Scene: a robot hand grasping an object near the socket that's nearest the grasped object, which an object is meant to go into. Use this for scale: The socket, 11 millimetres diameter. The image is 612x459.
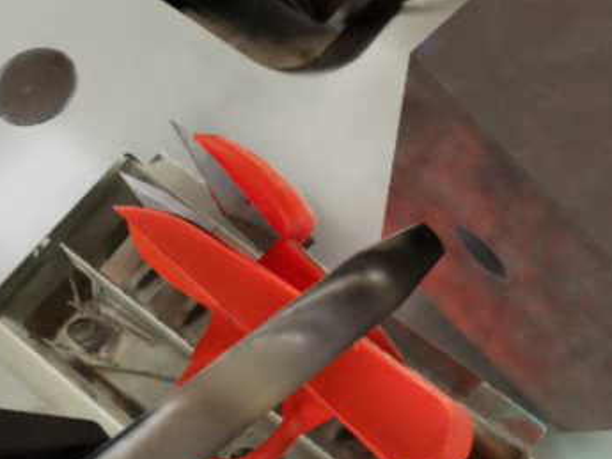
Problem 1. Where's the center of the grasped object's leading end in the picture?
(430, 238)
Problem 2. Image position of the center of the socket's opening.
(481, 253)
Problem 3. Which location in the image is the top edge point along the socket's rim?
(456, 227)
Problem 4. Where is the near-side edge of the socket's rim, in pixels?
(489, 247)
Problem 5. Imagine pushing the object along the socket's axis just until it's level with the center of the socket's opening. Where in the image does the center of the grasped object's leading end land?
(459, 211)
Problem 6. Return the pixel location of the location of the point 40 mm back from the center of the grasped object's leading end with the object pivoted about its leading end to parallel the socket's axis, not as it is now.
(228, 433)
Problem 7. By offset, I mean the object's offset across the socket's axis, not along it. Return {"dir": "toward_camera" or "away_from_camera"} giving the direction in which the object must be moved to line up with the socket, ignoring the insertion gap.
{"dir": "away_from_camera"}
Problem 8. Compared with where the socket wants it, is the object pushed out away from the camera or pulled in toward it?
Pulled in
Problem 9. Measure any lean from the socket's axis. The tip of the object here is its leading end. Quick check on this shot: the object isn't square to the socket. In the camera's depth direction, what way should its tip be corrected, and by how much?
Toward the camera, 7.9°
